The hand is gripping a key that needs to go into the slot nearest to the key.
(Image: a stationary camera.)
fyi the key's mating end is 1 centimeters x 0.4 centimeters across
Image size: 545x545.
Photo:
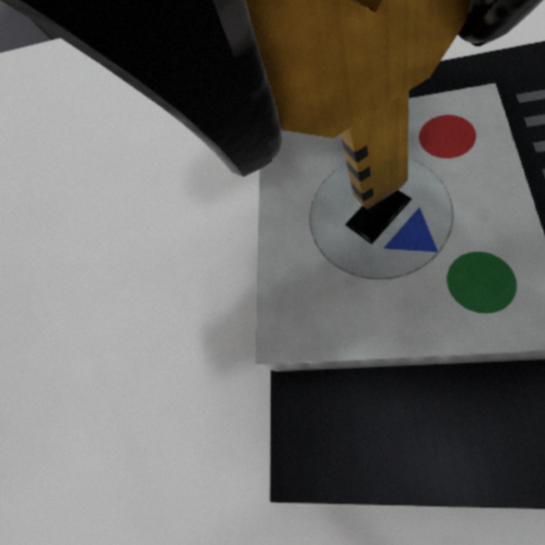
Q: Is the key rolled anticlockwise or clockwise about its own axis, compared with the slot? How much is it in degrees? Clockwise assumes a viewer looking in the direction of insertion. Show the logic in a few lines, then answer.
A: Across its leading end, its midline runs from (362,208) to (400,183)
Matched to the slot, that would run from (366,211) to (396,180)
So it's rolled about 15° clockwise
Final answer: clockwise, 15°
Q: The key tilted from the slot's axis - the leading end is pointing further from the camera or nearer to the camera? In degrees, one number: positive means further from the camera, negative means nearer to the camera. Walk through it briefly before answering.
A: If it were straight, the key would be seen about 30° from end-on
It's seen about 34° from end-on
Its upper end leans 34 - 30 = 4° further from the camera, so its leading end points nearer to the camera
Final answer: -4
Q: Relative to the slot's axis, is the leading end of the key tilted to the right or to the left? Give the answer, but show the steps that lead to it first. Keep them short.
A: Leading end at (381,195)
30 mm back along its center line: (367,62)
If it were straight, that would be at (376,74)
The difference has a component of 7.6 px to the left
At about 8.22 px/mm, that's 7.6 / 8.22 = 0.9 mm
Its upper end leans asin(0.9 / 30) = 2° that way, so its leading end points to the right
Final answer: right
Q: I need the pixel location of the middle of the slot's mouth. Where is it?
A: (378,211)
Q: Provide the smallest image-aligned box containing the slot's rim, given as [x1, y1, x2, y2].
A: [349, 185, 407, 240]
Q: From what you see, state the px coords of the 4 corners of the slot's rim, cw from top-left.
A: (384,185), (407,199), (371,240), (349,224)
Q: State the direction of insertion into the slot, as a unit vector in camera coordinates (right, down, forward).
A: [0.22, 0.40, 0.89]
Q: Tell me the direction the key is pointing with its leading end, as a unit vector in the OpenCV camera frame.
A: [0.25, 0.46, 0.85]
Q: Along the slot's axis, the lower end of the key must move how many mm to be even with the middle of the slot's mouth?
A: 7.4 mm
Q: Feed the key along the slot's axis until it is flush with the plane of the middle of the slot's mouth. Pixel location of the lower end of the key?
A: (382,213)
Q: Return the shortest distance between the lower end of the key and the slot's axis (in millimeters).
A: 0.9 mm
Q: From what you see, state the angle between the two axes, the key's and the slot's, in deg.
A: 5°
